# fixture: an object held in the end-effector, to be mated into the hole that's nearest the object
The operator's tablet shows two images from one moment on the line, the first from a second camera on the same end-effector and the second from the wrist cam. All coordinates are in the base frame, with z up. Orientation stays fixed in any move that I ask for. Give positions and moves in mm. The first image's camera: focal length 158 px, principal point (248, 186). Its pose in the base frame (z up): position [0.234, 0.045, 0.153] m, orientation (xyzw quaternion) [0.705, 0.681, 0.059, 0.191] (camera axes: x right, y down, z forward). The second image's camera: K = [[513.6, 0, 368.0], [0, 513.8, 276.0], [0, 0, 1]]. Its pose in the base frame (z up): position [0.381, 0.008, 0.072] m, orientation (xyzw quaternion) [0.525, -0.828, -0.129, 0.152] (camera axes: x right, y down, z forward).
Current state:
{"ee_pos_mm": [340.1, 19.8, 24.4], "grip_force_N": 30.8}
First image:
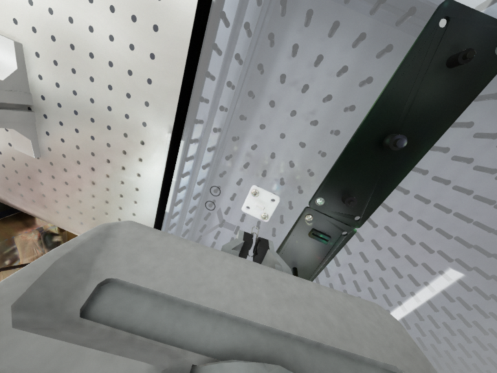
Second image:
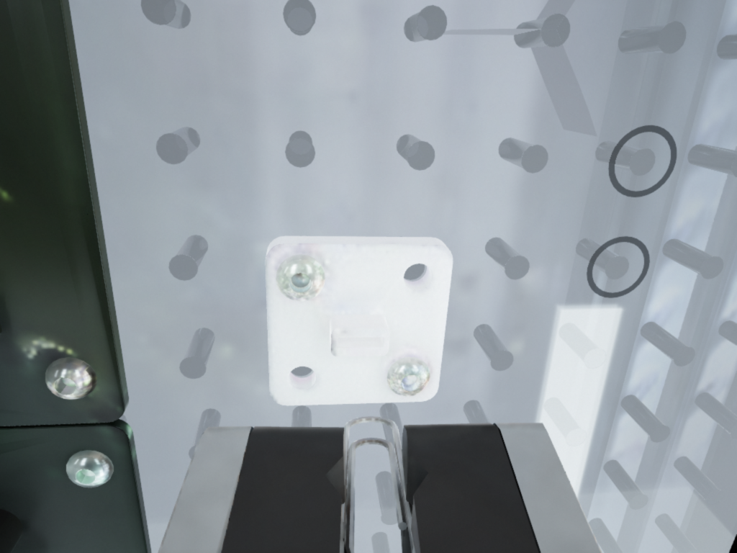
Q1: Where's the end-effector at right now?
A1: [340.1, 19.8, 24.4]
